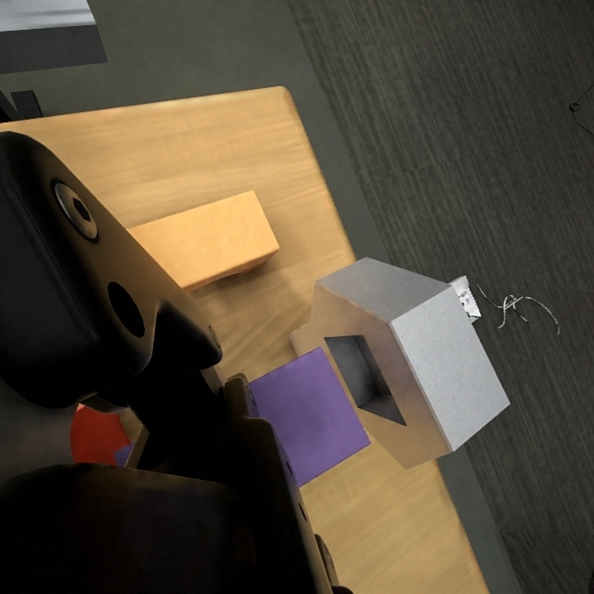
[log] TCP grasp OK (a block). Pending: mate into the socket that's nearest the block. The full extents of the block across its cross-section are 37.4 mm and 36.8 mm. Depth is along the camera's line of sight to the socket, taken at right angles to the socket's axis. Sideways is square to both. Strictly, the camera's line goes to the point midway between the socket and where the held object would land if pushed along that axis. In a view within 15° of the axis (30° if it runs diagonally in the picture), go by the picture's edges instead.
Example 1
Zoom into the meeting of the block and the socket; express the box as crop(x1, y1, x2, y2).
crop(240, 270, 470, 500)
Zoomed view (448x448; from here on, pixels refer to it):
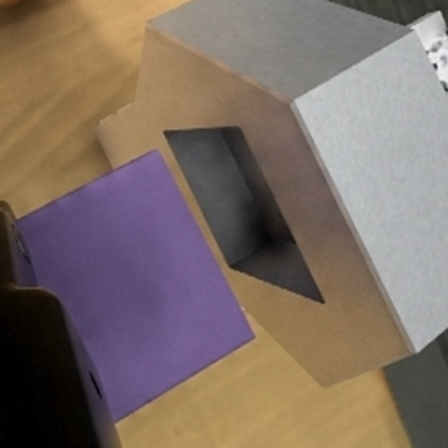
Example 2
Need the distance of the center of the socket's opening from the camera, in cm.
14.0 cm
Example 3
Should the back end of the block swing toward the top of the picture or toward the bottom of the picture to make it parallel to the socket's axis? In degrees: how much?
down, 3°
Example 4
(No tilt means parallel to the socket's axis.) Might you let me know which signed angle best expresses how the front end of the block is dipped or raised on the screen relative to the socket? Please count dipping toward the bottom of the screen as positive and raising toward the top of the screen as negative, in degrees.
+3°
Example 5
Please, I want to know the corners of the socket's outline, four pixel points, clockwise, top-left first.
(162, 130), (239, 125), (326, 305), (228, 267)
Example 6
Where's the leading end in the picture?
(183, 236)
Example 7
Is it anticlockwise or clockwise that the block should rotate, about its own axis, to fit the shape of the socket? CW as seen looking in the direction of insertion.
clockwise
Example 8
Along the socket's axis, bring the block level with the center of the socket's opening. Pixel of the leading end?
(235, 203)
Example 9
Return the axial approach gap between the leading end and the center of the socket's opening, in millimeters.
14 mm
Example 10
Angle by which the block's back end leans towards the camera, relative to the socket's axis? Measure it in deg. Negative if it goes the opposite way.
-7
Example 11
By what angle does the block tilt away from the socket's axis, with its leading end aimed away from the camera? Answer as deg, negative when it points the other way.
-7
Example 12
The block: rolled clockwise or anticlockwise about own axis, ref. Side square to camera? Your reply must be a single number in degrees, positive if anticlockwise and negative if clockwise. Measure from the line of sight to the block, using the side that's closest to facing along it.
-7
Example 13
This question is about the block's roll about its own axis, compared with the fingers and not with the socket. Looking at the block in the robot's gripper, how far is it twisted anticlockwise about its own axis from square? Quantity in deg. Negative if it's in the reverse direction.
14
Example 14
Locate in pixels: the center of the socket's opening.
(233, 206)
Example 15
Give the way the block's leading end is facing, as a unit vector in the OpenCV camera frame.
[0.89, -0.42, 0.21]
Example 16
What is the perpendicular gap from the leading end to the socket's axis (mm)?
2 mm
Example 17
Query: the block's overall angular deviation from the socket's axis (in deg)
8°
